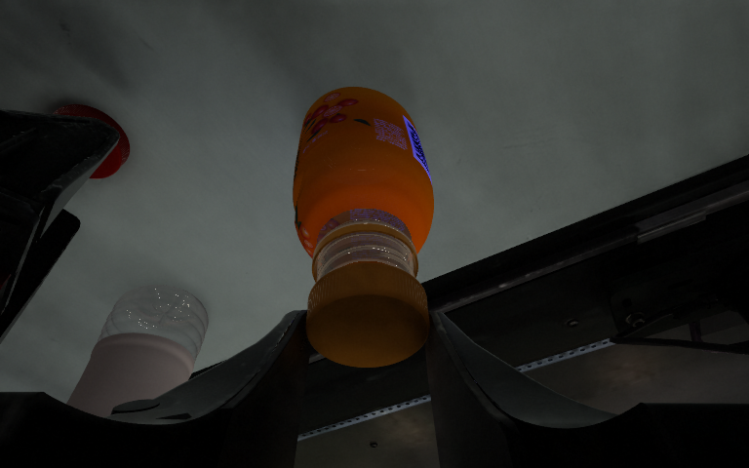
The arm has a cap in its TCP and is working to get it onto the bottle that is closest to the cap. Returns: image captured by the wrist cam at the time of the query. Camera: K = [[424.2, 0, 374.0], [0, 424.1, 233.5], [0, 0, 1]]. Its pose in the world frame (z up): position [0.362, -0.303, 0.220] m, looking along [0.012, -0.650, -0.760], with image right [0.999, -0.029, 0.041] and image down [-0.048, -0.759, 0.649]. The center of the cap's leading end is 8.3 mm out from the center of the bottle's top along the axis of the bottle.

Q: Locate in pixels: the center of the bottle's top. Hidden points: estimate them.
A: (366, 292)

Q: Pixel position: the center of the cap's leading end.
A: (367, 305)

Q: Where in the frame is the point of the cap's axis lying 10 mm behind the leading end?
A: (367, 329)

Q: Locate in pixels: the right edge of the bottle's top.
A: (413, 290)

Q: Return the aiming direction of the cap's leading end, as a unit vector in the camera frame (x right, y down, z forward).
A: [-0.02, -0.65, 0.76]

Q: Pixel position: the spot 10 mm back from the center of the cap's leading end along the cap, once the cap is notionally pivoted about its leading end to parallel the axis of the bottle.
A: (368, 329)

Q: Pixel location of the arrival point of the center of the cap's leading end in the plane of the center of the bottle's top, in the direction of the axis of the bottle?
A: (367, 286)

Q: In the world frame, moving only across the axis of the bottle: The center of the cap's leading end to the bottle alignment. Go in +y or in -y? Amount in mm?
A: 3.1 mm -y

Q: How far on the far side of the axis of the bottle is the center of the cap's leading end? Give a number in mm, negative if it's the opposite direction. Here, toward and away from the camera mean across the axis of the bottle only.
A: -3.1

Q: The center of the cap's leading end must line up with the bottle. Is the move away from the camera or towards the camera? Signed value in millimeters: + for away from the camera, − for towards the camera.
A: 3.1

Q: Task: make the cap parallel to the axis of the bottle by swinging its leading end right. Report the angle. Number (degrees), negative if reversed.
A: -1

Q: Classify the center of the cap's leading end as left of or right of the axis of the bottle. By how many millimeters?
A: 0.3 mm right

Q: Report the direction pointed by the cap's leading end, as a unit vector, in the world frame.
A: [0.02, -0.01, -1.00]

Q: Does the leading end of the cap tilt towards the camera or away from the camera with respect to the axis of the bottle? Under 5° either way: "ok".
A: ok

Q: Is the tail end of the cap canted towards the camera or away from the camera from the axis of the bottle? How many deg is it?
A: 0°

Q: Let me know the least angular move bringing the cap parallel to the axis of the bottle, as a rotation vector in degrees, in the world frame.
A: [0, 1, 0]

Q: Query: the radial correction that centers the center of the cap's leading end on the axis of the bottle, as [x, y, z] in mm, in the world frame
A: [-0.4, -3.1, 0.0]
